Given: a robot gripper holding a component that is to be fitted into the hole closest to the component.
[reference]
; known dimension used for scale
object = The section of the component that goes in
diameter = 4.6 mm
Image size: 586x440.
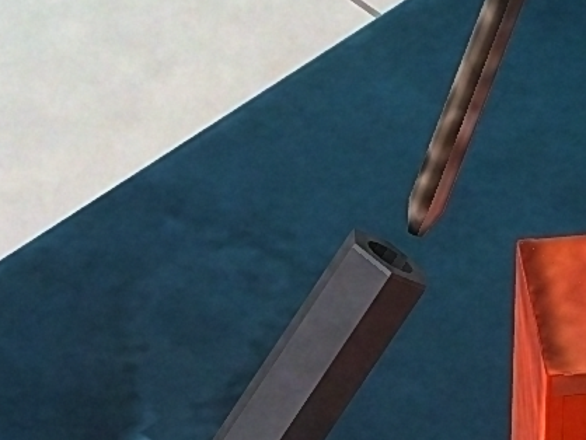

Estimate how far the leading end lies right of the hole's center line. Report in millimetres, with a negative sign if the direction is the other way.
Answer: 1.0
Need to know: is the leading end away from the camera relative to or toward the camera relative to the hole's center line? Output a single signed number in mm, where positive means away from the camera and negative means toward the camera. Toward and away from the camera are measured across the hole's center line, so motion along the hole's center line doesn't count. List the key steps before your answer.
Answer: Leading end at (415, 233), hole at (390, 257)
Gap along the axis ≈ 5.1 mm
Pushed straight in, it lands at (393, 266)
Its miss has a component of 6.2 px toward the camera
Scale that way ≈ 2.0 px/mm
Offset = 6.2 / 2.0 = 3.1 mm
=> -3.1
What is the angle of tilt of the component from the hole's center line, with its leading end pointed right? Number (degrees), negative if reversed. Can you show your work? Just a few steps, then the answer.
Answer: Leading end at (415, 233)
30 mm back along its center line: (500, 12)
If it were straight, that would be at (546, 37)
The difference has a component of 52.7 px left
At about 8.12 px/mm, that's 52.7 / 8.12 = 6.5 mm
Its rear end leans asin(6.5 / 30) = 13° that way, so its leading end points right
=> 13
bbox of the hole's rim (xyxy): [367, 241, 412, 272]
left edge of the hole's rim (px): (367, 242)
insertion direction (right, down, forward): [-0.54, 0.79, 0.28]
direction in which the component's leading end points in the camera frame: [-0.35, 0.90, 0.27]
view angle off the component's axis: 77 degrees
